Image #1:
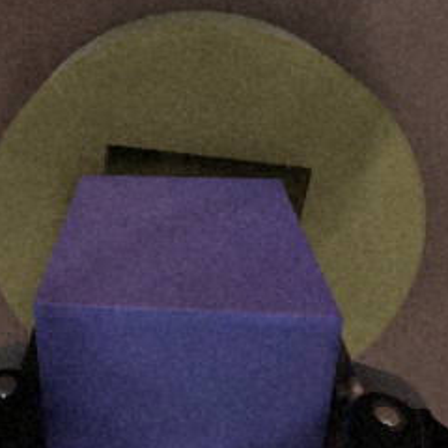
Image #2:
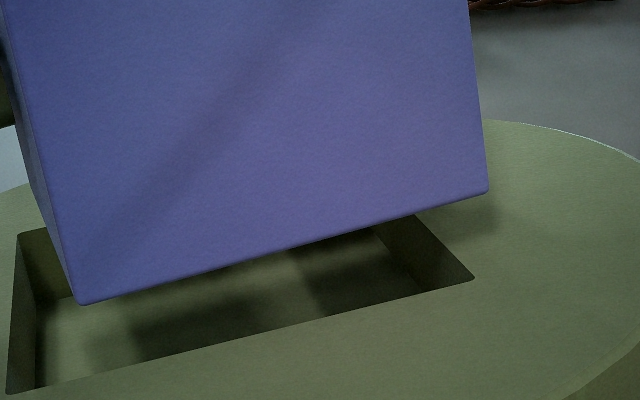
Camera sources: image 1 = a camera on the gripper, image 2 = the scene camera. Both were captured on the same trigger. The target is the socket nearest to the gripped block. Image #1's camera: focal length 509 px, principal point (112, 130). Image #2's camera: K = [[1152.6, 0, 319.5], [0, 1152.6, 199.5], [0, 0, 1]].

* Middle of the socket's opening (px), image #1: (193, 245)
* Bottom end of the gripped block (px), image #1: (177, 261)
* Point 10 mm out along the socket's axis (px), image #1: (194, 262)
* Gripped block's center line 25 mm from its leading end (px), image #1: (178, 313)
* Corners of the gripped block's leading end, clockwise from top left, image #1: (81, 174), (280, 177), (265, 340), (90, 331)
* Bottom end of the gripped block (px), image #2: (237, 192)
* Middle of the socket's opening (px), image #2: (215, 253)
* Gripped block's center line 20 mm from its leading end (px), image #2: (213, 71)
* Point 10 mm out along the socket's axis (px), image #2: (203, 195)
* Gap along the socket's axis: 8.9 mm
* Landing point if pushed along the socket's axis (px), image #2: (247, 243)
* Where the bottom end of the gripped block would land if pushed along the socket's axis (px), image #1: (176, 245)
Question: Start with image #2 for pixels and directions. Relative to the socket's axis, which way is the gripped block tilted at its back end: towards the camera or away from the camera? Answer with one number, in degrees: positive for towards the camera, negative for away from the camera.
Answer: -0.3
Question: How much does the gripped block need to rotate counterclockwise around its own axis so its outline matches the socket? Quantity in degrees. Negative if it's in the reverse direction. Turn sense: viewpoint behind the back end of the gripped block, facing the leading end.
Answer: -6.5
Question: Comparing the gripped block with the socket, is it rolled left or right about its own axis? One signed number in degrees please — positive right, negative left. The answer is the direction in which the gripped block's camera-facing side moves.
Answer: 6.5
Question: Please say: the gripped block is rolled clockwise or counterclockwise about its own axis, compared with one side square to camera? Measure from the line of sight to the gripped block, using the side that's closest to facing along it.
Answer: Counterclockwise
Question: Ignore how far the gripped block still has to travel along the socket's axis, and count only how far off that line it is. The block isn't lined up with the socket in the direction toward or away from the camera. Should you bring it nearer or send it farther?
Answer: Nearer
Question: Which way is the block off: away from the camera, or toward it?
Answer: away
